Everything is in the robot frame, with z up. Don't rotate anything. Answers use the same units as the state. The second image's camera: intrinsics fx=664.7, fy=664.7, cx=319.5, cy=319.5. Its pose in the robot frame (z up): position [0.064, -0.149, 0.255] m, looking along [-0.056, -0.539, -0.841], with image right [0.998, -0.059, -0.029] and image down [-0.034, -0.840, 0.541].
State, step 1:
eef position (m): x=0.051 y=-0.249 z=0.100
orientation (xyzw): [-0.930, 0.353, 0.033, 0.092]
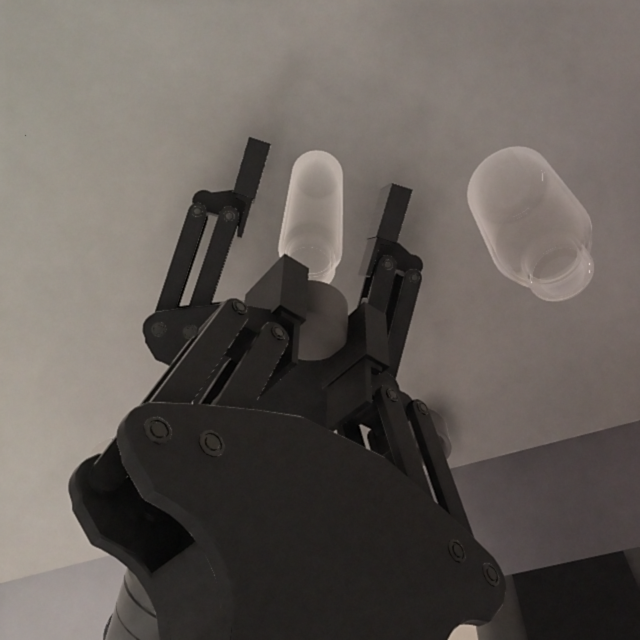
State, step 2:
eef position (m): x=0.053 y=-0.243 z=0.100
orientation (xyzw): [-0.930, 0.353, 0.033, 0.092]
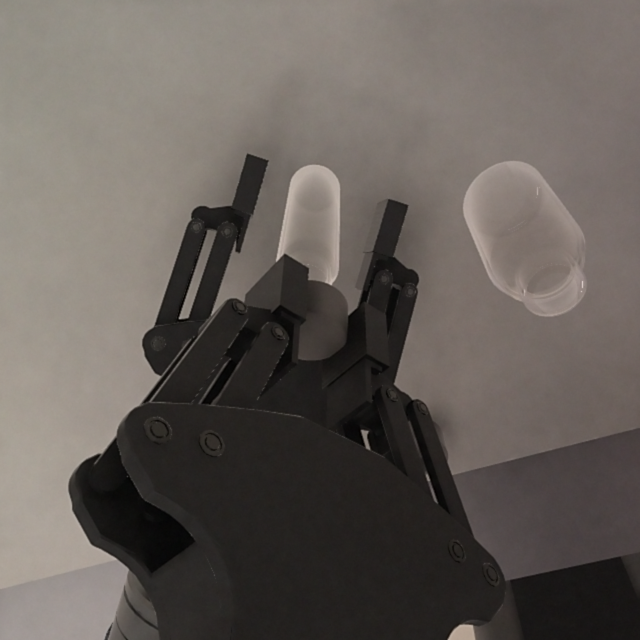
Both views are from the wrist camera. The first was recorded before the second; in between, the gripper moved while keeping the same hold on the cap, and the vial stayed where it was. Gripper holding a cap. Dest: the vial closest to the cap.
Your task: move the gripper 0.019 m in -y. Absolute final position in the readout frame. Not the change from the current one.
x=0.053 y=-0.262 z=0.100
